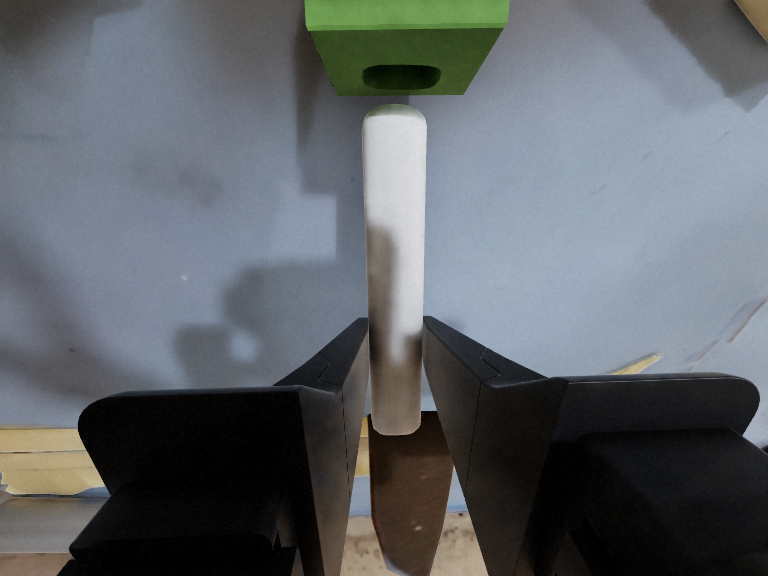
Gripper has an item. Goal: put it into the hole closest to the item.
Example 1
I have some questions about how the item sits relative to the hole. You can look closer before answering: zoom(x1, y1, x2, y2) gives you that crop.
zoom(210, 0, 530, 320)
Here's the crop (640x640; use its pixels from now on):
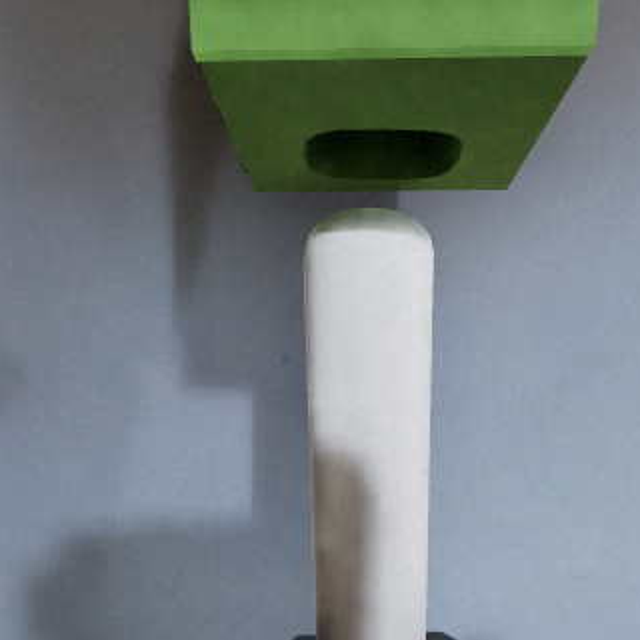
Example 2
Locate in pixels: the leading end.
(367, 211)
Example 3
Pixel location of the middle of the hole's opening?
(382, 156)
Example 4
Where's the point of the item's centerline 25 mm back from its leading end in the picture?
(368, 384)
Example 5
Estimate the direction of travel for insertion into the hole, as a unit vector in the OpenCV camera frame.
[0.00, -0.97, -0.25]
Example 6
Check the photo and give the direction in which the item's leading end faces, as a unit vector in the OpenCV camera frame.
[-0.01, -0.97, -0.26]
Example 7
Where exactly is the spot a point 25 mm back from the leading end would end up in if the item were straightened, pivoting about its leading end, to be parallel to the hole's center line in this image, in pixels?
(366, 384)
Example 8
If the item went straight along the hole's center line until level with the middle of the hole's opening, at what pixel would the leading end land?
(367, 190)
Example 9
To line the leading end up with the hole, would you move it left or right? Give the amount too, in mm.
Right, 2.0 mm
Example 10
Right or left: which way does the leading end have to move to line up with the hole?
Right
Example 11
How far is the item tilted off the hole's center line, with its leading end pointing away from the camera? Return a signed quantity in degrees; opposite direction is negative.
-1
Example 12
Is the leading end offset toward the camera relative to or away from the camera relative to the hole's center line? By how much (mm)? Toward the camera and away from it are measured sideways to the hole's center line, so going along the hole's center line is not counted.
Away, 11.0 mm
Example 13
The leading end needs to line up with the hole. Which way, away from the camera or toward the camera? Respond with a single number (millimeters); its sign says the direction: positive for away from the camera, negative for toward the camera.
-11.0
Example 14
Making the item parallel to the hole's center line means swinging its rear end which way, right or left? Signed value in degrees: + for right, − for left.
-1
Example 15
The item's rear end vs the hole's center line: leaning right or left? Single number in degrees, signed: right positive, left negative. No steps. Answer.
1
